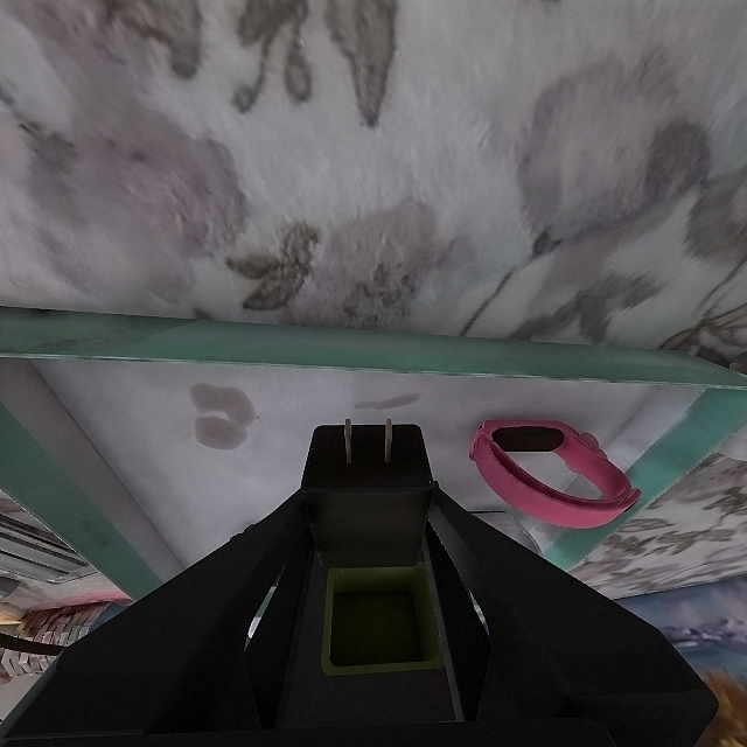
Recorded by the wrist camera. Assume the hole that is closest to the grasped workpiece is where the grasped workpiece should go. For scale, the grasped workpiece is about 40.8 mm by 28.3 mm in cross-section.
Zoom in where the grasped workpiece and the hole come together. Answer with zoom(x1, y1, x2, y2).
zoom(150, 367, 530, 747)
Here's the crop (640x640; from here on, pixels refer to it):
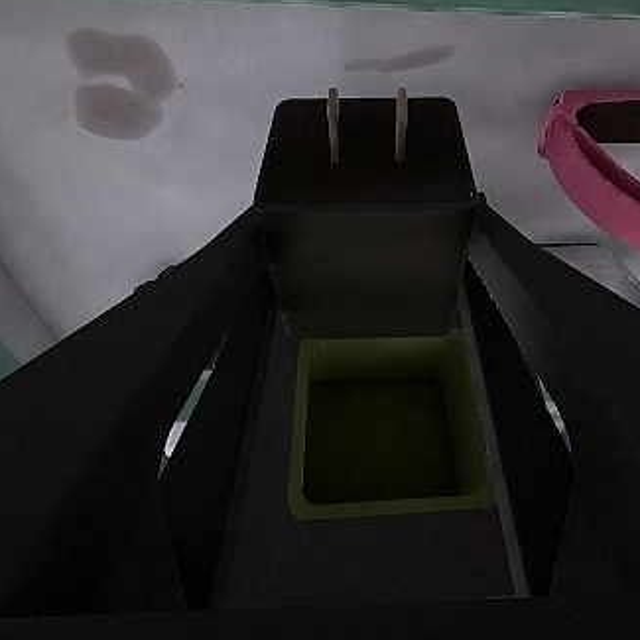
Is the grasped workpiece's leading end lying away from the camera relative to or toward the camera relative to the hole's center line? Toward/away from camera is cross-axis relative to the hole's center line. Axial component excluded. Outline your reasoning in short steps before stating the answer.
Leading end at (368, 276), hole at (391, 409)
Gap along the axis ≈ 23.3 mm
Pushed straight in, it lands at (361, 315)
Its miss has a component of 76.5 px away from the camera
Scale that way ≈ 4.3 px/mm
Offset = 76.5 / 4.3 = 17.8 mm
Answer: Away
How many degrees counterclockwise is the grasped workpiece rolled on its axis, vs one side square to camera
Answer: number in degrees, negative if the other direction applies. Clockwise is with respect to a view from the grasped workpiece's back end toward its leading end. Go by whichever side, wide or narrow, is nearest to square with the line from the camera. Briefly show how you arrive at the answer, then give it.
Across its leading end, its midline runs from (291, 277) to (444, 275)
Square to the camera, that would run from (291, 279) to (444, 273)
So it's rolled about 1° clockwise
Answer: -1
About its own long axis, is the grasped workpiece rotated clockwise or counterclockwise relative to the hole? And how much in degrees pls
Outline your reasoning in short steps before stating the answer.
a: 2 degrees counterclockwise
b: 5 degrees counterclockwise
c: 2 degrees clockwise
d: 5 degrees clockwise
Across its leading end, its midline runs from (291, 277) to (444, 275)
Matched to the hole, that would run from (291, 281) to (444, 272)
So it's rolled about 2° clockwise
Answer: c
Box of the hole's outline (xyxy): [300, 336, 490, 505]
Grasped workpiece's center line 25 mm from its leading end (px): (367, 222)
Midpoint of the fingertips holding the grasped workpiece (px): (367, 204)
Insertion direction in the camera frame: [-0.10, 0.83, 0.55]
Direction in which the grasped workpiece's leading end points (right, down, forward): [0.00, 0.84, 0.54]
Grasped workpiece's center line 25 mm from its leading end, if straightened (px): (378, 224)
